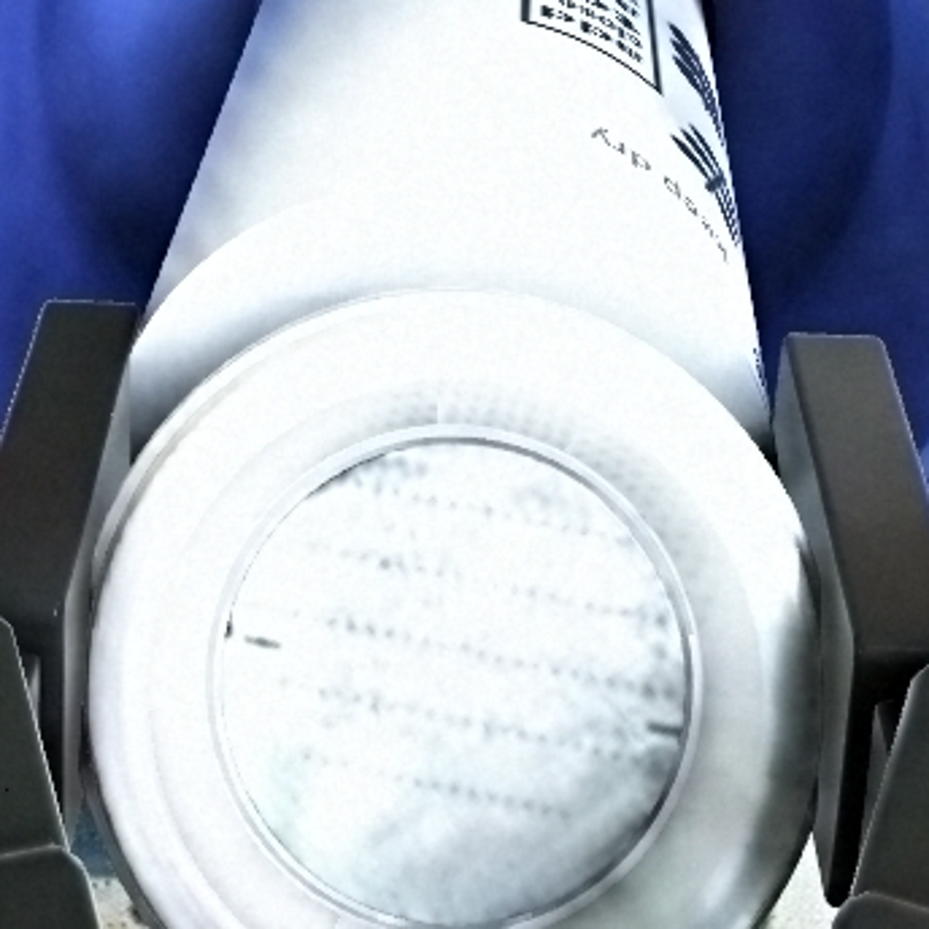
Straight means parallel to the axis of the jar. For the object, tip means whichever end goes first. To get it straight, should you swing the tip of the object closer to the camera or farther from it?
closer
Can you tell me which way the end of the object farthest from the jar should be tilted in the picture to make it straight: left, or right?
Left
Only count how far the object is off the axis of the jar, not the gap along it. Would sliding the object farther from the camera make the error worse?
Yes
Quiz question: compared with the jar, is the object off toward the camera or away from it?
Away from it
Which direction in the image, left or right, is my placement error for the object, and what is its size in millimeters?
Right, 1.9 mm
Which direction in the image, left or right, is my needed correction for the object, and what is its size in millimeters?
Left, 1.9 mm
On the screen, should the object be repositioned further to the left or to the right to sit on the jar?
It should be repositioned further to the left.
